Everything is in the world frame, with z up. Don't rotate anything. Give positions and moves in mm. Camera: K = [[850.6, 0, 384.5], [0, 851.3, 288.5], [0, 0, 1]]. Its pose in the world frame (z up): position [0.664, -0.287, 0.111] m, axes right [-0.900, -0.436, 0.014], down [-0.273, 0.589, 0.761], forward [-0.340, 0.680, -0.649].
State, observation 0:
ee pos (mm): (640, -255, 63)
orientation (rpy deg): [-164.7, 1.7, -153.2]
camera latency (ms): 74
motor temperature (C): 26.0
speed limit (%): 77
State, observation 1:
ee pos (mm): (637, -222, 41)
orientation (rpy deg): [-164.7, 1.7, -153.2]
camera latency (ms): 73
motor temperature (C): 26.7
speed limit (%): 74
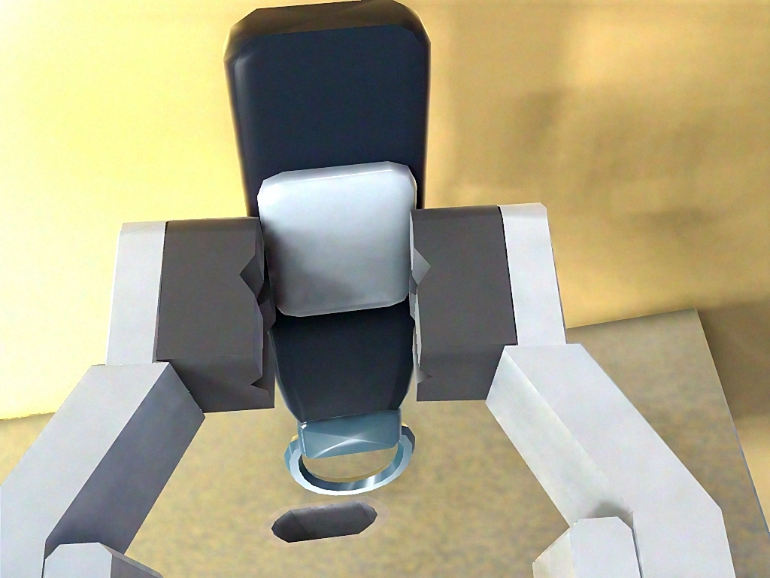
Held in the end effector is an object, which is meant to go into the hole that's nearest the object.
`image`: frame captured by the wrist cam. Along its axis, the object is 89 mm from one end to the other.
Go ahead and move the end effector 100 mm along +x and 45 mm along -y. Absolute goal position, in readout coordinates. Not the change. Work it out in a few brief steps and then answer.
Now at (637, -222, 41)
Move by (100, -45, 0)
x: 637 + 100 = 737
y: -222 - 45 = -267
z: 41 + 0 = 41
=> (737, -267, 41)

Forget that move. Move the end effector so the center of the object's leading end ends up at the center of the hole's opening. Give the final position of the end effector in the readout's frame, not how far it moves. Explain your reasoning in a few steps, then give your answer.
Now at (637, -222, 41)
Move by (-5, 25, -6)
x: 637 - 5 = 632
y: -222 + 25 = -197
z: 41 - 6 = 35
=> (632, -197, 35)

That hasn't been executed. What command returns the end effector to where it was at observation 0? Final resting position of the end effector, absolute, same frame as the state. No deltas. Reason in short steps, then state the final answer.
Now at (637, -222, 41)
Move by (3, -33, 22)
x: 637 + 3 = 640
y: -222 - 33 = -255
z: 41 + 22 = 63
=> (640, -255, 63)
